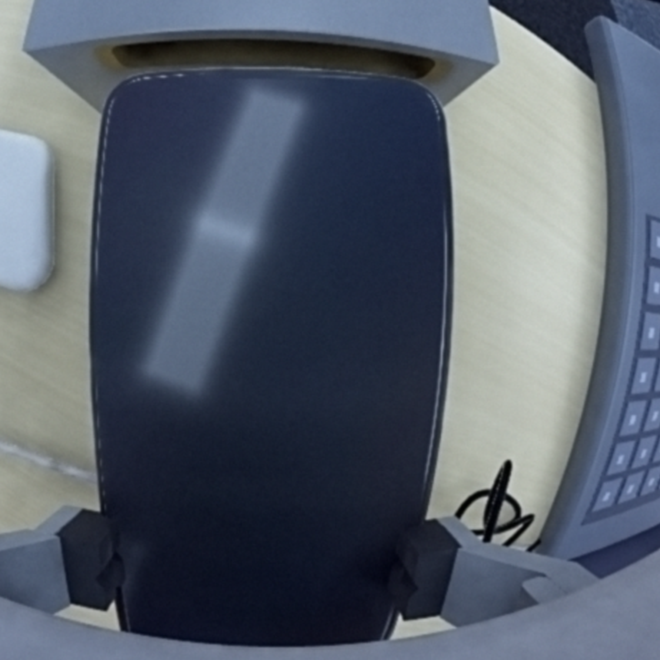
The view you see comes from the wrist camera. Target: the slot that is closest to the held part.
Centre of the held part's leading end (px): [274, 74]
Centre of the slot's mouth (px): [274, 52]
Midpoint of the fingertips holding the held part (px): [258, 550]
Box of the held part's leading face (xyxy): [126, 62, 421, 92]
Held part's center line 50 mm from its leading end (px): [272, 314]
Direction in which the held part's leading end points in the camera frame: [0.02, -1.00, -0.02]
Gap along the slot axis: 0.8 cm
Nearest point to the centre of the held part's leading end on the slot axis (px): [273, 81]
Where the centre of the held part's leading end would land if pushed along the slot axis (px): [274, 45]

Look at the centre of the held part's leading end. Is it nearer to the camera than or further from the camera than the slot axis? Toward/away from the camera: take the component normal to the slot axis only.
Nearer

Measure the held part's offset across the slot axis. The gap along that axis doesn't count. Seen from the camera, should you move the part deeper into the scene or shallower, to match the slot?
Deeper

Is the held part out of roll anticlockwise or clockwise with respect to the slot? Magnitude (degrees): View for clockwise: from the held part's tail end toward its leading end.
0 degrees

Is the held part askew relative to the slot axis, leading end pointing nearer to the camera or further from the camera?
Further

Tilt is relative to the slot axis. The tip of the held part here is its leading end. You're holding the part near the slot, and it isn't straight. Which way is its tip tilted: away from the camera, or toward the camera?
away
